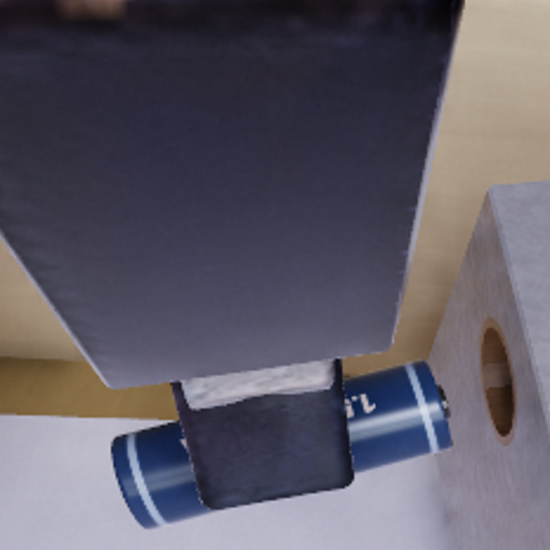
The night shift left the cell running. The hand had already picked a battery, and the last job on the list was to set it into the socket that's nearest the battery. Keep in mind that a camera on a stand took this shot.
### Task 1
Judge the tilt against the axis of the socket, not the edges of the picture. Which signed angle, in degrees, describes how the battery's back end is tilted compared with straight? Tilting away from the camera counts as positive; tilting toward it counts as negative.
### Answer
+8°
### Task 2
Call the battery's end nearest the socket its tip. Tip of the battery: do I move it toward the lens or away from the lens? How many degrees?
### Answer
Away from the lens, 8°
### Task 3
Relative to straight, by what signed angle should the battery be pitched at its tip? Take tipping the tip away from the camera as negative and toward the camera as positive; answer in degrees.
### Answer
-8°
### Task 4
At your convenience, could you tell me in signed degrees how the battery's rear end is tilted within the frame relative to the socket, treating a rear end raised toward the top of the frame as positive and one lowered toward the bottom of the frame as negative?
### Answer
-7°
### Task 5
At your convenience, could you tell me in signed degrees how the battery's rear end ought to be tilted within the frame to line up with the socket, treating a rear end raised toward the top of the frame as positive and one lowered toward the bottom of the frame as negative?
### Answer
+7°
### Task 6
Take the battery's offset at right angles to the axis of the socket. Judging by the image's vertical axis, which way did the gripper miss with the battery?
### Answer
Down
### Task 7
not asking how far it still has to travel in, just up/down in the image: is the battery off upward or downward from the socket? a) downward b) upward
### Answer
a
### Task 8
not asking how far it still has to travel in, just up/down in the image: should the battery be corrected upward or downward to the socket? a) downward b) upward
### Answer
b
